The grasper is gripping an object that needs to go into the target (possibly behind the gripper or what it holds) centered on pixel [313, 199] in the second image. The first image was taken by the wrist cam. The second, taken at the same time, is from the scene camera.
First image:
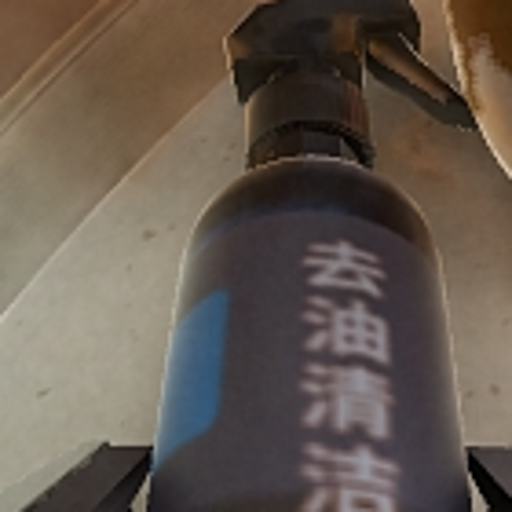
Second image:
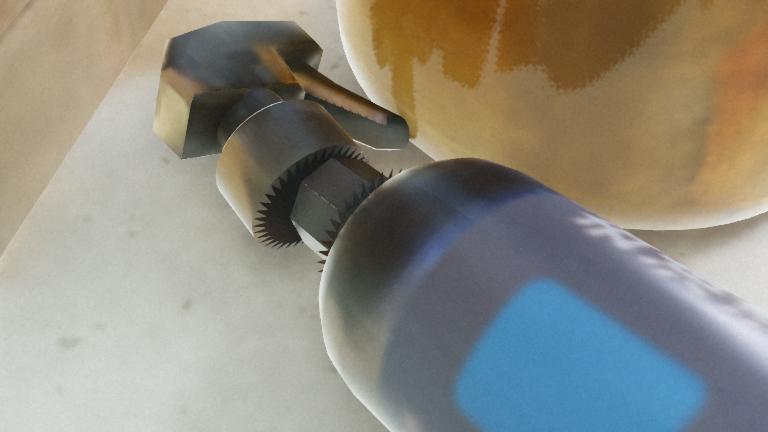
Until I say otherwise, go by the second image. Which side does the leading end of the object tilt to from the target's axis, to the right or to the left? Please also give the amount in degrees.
9° left
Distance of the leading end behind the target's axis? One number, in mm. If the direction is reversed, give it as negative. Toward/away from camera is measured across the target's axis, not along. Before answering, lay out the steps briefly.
The second image: leading end at (332, 201), target at (313, 199)
The first image: leading end at (312, 167), target at (311, 161)
Let g be the gap along the axis, d the offset away from the second image's camera, and s the offset to the right in the second image
s ≈ 2.8 mm
In the second image it looks 2.8 mm out along the axis: 0.85 g + 0.53 d = 2.8
In the first image it looks 0.1 mm across the axis (right is positive): 0.66 d + 0.75 s = 0.1
Solving: g = 5.2 mm, d = -3.0 mm
Answer: -3.0
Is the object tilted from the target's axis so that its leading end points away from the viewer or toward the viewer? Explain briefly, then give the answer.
If it were straight, the object would be seen about 59° from end-on
It's seen about 45° from end-on
Its rear end leans 59 - 45 = 14° toward the viewer, so its leading end points away from the viewer
Answer: away
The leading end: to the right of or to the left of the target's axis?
right
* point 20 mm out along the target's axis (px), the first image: (315, 230)
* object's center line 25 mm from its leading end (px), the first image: (311, 236)
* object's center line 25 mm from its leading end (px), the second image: (408, 259)
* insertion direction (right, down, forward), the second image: [-0.58, -0.67, 0.47]
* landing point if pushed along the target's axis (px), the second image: (319, 185)
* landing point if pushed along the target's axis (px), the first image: (311, 150)
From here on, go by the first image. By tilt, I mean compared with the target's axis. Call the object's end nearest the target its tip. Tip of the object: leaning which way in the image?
Right
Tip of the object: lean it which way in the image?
Left
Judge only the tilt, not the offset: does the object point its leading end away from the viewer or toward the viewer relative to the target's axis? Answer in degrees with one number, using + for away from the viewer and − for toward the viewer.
16
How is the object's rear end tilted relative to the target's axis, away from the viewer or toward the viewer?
toward
